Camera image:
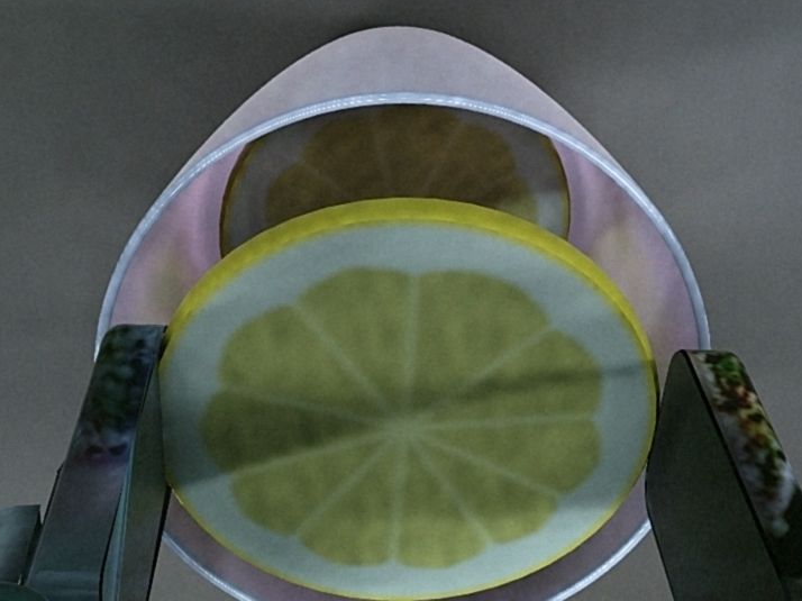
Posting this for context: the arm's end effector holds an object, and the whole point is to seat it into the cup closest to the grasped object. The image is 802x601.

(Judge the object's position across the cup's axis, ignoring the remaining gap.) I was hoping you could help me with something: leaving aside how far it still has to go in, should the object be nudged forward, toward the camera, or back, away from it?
back

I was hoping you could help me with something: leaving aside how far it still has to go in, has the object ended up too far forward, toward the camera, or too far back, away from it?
forward

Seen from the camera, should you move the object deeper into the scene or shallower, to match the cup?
Deeper

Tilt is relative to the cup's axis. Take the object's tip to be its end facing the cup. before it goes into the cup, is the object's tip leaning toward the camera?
yes
